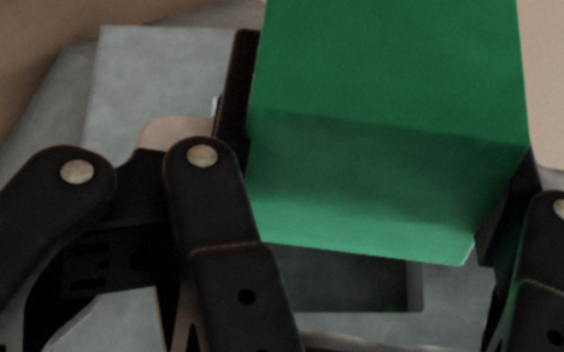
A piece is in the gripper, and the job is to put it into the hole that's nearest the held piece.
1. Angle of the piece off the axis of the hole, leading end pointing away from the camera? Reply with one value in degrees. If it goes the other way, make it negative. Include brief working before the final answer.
Leading end at (355, 152)
30 mm back along its center line: (378, 73)
If it were straight, that would be at (367, 99)
The difference has a component of 29.3 px farther from the camera
At about 4.65 px/mm, that's 29.3 / 4.65 = 6.3 mm
Its rear end leans asin(6.3 / 30) = 12° that way, so its leading end points closer to the camera
Final answer: -12

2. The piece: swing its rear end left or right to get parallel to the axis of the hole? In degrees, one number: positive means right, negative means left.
-3

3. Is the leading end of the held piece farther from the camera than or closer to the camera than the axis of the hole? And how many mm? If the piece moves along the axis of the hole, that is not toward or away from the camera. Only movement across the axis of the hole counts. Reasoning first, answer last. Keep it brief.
Leading end at (355, 152), hole at (312, 198)
Gap along the axis ≈ 15.0 mm
Pushed straight in, it lands at (350, 173)
Its miss has a component of 31.3 px farther from the camera
Scale that way ≈ 4.16 px/mm
Offset = 31.3 / 4.16 = 7.5 mm
Final answer: 7.5 mm farther

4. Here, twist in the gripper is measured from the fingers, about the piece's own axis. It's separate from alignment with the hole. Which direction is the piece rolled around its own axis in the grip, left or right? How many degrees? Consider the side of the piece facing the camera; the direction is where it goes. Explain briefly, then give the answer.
Across its leading end, its midline runs from (248, 137) to (459, 166)
Square in the fingers, that would run from (248, 138) to (459, 165)
So it's rolled about 0°
Final answer: 0°

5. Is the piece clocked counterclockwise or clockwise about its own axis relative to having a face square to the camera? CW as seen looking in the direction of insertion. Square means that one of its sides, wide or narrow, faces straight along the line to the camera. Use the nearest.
Counterclockwise

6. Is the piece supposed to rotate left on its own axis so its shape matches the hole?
No
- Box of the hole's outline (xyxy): [195, 96, 424, 312]
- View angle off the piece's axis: 32°
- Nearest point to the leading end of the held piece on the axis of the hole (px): (314, 178)
